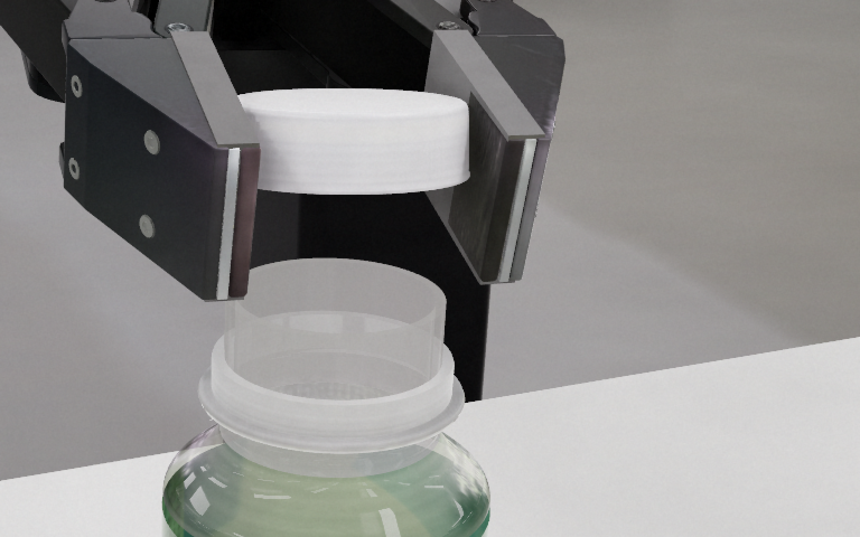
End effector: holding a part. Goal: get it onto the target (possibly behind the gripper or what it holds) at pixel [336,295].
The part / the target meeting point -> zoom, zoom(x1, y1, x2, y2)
zoom(130, 0, 540, 410)
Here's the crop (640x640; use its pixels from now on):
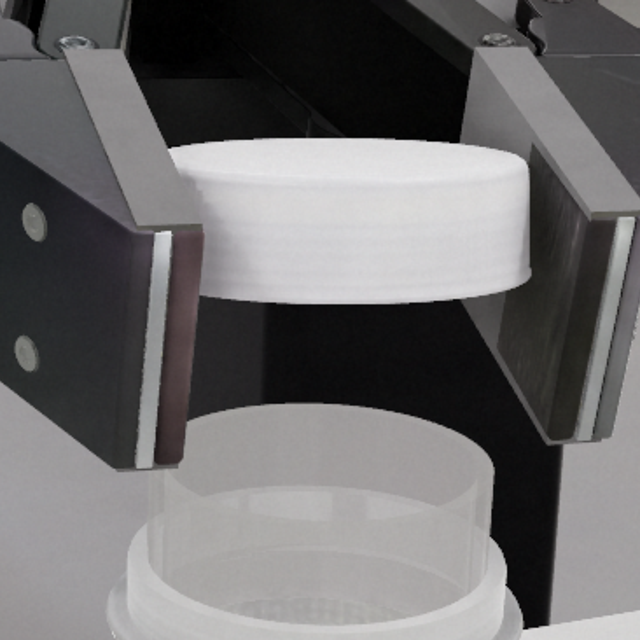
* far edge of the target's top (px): [325, 403]
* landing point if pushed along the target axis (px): [329, 437]
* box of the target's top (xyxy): [148, 403, 493, 527]
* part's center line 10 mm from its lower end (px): [337, 174]
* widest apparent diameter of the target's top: 346 px
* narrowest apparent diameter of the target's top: 123 px
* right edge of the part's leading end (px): [530, 274]
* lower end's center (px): [337, 273]
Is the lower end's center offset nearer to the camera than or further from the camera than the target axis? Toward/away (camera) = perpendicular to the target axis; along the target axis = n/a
further
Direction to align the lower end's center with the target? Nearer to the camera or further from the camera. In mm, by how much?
nearer, 7.1 mm
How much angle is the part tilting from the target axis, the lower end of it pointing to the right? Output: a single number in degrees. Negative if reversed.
2.4
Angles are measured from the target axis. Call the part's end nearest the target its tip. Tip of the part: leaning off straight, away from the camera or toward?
Toward
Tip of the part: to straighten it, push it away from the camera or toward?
Away
